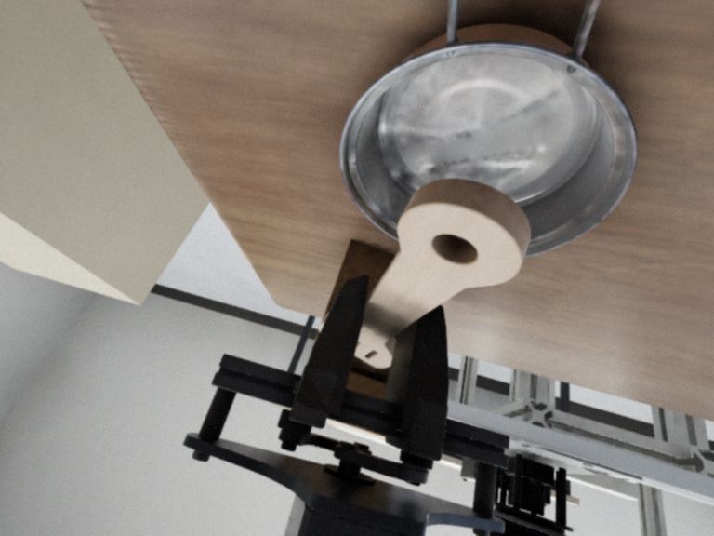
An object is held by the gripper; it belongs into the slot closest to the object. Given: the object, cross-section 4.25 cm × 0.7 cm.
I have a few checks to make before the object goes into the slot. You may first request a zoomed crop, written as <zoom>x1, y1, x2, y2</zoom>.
<zoom>270, 220, 510, 460</zoom>
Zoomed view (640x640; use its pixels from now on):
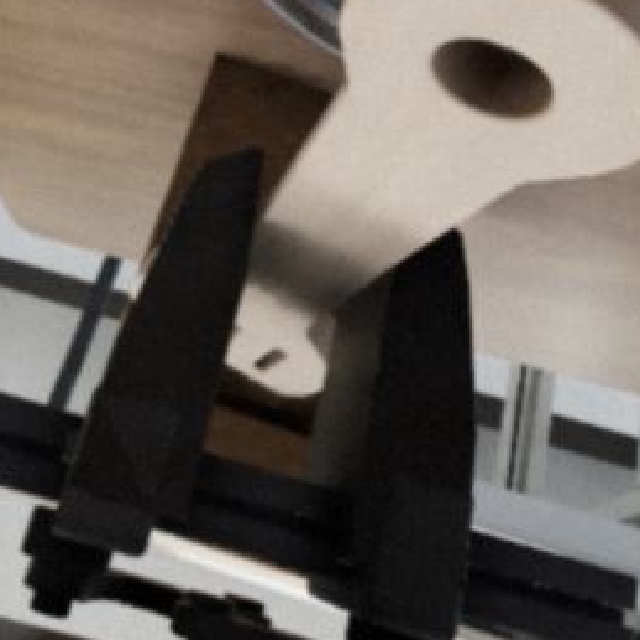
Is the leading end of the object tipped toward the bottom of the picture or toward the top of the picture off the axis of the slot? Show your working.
Leading end at (215, 339)
50 mm back along its center line: (261, 293)
If it were straight, that would be at (270, 275)
The difference has a component of 18.2 px toward the bottom of the picture
At about 5.75 px/mm, that's 18.2 / 5.75 = 3.2 mm
Its back end leans asin(3.2 / 50) = 4° that way, so its leading end points toward the top of the picture
Final answer: up
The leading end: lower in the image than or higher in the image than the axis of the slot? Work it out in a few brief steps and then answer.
Leading end at (215, 339), slot at (242, 394)
Gap along the axis ≈ 5.0 mm
Pushed straight in, it lands at (211, 344)
Its miss has a component of 49.1 px toward the top of the picture
Scale that way ≈ 4.56 px/mm
Offset = 49.1 / 4.56 = 10.8 mm
Final answer: higher
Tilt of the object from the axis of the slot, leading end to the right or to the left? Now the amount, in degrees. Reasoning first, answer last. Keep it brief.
Leading end at (215, 339)
50 mm back along its center line: (261, 293)
If it were straight, that would be at (270, 275)
The difference has a component of 8.5 px to the left
At about 5.72 px/mm, that's 8.5 / 5.72 = 1.5 mm
Its back end leans asin(1.5 / 50) = 2° that way, so its leading end points to the right
Final answer: right, 2°
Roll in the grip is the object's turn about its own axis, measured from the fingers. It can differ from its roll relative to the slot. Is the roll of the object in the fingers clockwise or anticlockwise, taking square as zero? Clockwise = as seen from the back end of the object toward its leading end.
clockwise
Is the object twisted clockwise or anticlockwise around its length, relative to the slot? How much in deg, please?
clockwise, 11°
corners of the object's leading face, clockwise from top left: (152, 284), (294, 366), (280, 395), (136, 312)
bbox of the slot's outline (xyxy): [144, 345, 338, 444]
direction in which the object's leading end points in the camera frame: [-0.17, 0.37, 0.91]
